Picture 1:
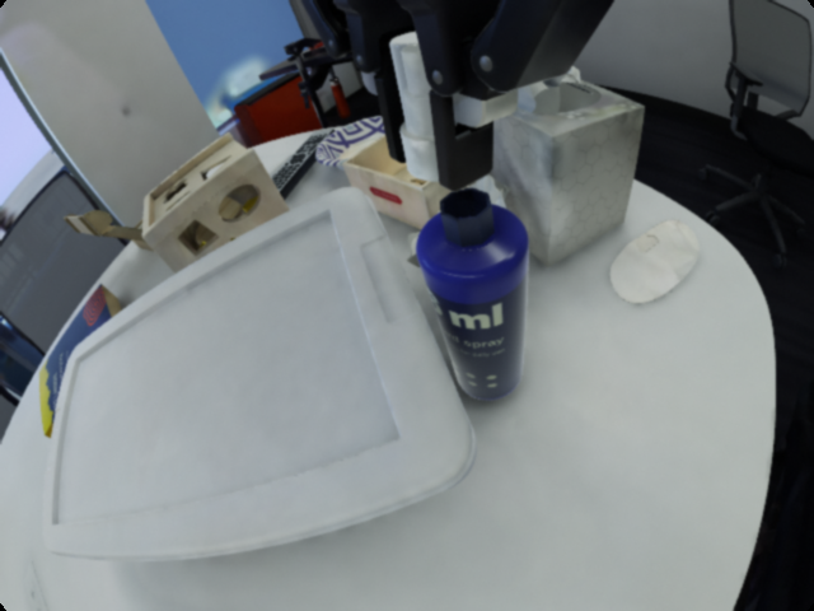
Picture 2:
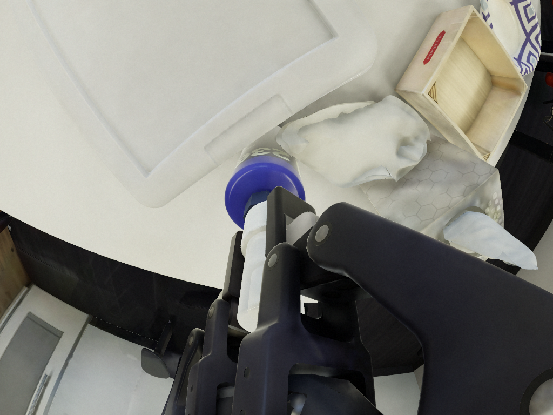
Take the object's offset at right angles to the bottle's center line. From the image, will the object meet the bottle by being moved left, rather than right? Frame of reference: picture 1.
No
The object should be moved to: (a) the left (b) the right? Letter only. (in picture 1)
b
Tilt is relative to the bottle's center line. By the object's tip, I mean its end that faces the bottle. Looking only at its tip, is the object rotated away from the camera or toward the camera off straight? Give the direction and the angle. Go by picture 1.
Away from the camera, 2.4°
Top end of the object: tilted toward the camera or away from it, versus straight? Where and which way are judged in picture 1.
Toward
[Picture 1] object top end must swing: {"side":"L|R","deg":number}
{"side":"L","deg":4.4}
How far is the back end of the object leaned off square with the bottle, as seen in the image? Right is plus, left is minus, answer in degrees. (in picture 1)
4.4°
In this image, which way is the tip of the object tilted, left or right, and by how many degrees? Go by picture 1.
Left, 4.4 degrees
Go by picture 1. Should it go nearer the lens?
Yes
